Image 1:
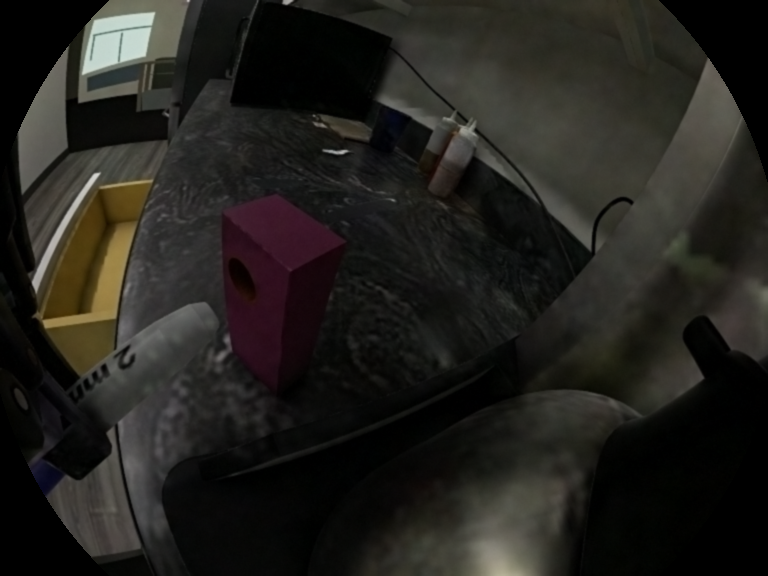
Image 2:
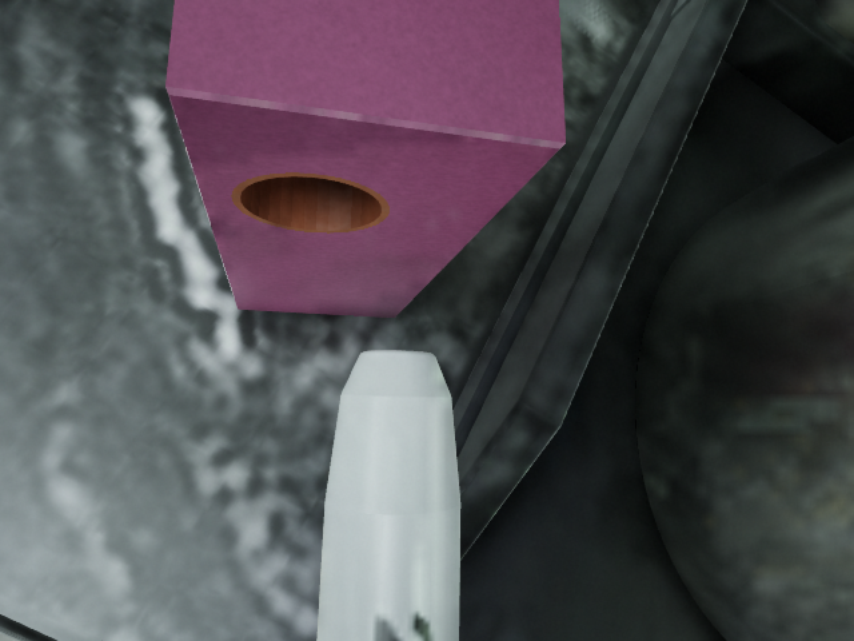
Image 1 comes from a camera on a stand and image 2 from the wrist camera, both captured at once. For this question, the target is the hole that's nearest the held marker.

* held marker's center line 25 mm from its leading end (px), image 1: [159, 352]
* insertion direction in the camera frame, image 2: [0.00, -0.98, 0.20]
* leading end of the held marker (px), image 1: [212, 313]

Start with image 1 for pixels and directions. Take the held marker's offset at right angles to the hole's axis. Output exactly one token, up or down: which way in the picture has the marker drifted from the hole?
down

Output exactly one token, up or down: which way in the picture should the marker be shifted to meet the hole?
up
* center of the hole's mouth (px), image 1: [241, 279]
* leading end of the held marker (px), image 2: [397, 351]
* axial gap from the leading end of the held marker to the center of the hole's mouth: 23.3 mm
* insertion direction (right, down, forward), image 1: [0.50, -0.43, 0.75]

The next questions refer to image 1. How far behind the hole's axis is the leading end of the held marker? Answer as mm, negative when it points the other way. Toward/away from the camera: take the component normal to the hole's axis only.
-12.7
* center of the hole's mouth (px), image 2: [312, 206]
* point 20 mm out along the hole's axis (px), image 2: [306, 332]
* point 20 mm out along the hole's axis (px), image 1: [204, 300]

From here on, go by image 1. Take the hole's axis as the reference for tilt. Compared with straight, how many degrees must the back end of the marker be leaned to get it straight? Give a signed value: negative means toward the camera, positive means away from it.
-3°

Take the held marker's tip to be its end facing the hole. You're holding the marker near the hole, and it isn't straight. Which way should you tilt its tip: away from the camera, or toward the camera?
away
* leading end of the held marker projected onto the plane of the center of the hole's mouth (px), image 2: [399, 199]
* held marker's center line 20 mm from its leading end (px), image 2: [394, 495]

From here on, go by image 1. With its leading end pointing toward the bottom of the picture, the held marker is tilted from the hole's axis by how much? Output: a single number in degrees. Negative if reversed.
-4
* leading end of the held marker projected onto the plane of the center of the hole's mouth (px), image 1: [258, 286]
